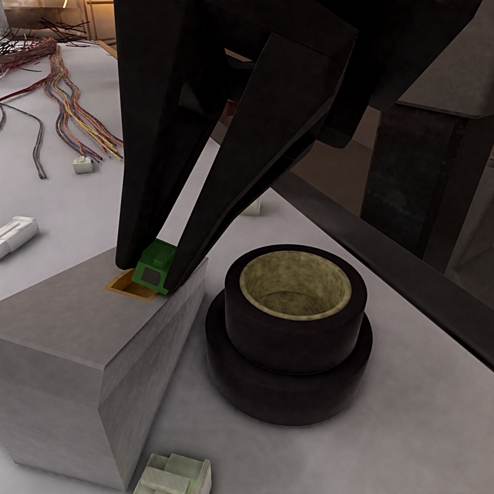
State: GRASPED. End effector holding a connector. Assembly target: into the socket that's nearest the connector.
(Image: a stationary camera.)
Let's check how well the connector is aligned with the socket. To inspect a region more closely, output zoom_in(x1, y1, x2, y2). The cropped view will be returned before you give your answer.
zoom_in(100, 180, 240, 320)
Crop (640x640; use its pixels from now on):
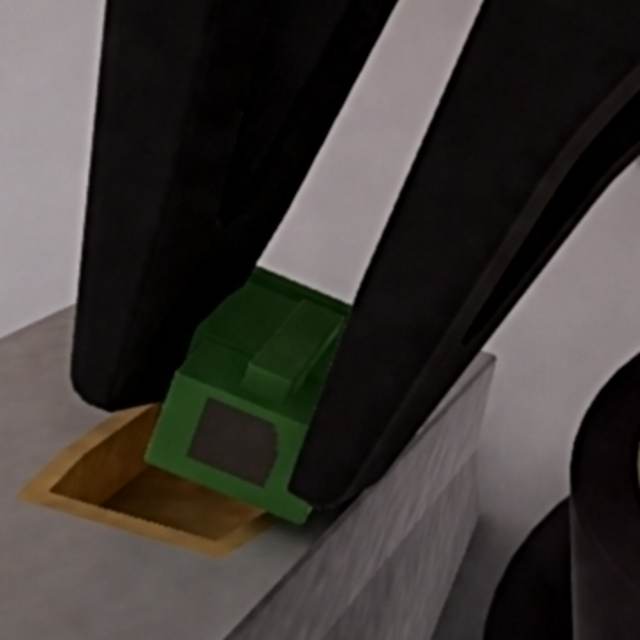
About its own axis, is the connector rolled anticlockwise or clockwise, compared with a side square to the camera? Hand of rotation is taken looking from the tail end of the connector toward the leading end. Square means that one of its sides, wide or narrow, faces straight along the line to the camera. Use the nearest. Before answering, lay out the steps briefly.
Across its leading end, its midline runs from (175, 408) to (345, 478)
Square to the camera, that would run from (172, 413) to (347, 474)
So it's rolled about 7° clockwise
Answer: clockwise
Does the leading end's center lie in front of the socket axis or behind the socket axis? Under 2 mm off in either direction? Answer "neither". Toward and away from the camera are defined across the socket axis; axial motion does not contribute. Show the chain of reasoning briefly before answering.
Leading end at (260, 443), socket at (196, 466)
Gap along the axis ≈ 2.3 mm
Pushed straight in, it lands at (255, 471)
Its miss has a component of 3.6 px away from the viewer
Scale that way ≈ 5.23 px/mm
Offset = 3.6 / 5.23 = 0.7 mm
Answer: neither
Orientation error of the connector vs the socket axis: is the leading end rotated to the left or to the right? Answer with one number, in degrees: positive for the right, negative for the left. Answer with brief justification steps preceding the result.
Leading end at (260, 443)
10 mm back along its center line: (304, 331)
If it were straight, that would be at (284, 322)
The difference has a component of 21.1 px to the right
At about 13.59 px/mm, that's 21.1 / 13.59 = 1.6 mm
Its tail end leans asin(1.6 / 10) = 9° that way, so its leading end points to the left
Answer: -9
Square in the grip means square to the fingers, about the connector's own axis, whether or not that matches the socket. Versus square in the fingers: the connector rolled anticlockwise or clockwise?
anticlockwise
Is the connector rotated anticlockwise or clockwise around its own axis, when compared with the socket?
anticlockwise
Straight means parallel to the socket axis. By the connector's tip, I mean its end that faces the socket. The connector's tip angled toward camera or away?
away
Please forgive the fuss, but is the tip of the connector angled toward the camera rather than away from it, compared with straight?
No
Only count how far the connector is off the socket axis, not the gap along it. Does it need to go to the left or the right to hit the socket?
left
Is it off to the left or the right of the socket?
right
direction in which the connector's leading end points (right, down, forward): [-0.40, 0.87, 0.30]
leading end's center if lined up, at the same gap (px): (201, 438)
